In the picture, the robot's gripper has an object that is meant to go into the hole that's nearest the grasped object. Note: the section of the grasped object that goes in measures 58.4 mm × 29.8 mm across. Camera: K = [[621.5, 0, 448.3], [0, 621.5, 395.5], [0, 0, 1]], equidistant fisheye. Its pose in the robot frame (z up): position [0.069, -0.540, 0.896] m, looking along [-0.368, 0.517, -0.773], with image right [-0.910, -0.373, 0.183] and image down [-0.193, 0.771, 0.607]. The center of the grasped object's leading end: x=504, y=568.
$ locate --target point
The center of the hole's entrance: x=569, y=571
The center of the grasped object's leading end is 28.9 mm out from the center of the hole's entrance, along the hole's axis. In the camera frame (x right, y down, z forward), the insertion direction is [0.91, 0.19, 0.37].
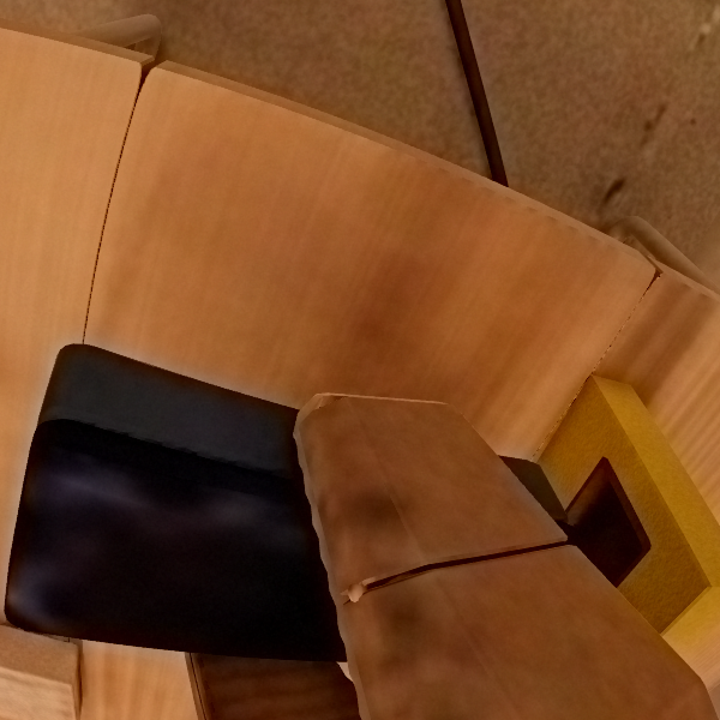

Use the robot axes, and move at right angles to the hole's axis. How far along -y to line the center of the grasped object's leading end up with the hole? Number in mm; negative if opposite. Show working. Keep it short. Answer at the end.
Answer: Move toward the bottom of the picture ≈ -0.6 mm, along [0.00, 0.64, 0.77]
Move to the far side ≈ 8.9 mm, along [0.00, 0.77, -0.64]
y: -0.6 × 0.64 + 8.9 × 0.77 = 6.5 mm
Answer: -6.5
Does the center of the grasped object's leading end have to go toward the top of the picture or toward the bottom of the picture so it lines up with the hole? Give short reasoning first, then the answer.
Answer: Leading end at x=504, y=568, hole at x=569, y=571
Gap along the axis ≈ 28.9 mm
Pushed straight in, it lands at x=586, y=573
Its miss has a component of 2.0 px toward the bottom of the picture
Scale that way ≈ 3.17 px/mm
Offset = 2.0 / 3.17 = 0.6 mm
Answer: up
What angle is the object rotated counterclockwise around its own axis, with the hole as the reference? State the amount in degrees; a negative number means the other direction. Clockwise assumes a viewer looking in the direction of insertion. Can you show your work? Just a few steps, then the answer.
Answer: Across its leading end, its midline runs from x=486, y=529 to x=522, y=610
Matched to the hole, that would run from x=487, y=529 to x=522, y=610
So it's rolled about 0°
Answer: 0
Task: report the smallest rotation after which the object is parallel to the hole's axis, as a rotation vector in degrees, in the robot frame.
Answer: [0, 7, 10]
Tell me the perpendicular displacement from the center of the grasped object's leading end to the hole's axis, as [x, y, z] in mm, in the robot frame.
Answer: [0.0, 6.5, -6.2]
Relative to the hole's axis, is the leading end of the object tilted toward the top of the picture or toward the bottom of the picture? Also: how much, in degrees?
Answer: 0°
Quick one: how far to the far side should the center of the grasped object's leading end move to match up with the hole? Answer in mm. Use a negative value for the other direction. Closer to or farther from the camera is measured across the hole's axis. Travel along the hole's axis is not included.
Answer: 8.9
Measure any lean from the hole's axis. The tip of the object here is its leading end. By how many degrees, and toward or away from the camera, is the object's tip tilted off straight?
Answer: 12 degrees, away from the camera.
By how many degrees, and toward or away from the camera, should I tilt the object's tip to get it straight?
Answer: 12 degrees, toward the camera.
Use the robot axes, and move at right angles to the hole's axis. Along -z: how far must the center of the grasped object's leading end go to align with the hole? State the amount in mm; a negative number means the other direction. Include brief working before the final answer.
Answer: Move toward the bottom of the picture ≈ -0.6 mm, along [0.00, 0.64, 0.77]
Move to the far side ≈ 8.9 mm, along [0.00, 0.77, -0.64]
z: -0.6 × 0.77 + 8.9 × -0.64 = -6.2 mm
Answer: 6.2
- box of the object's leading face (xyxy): [438, 464, 588, 662]
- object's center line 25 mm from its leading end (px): x=431, y=561
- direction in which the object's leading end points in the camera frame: [0.81, 0.24, 0.54]
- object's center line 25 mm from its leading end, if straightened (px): x=422, y=560
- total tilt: 12°
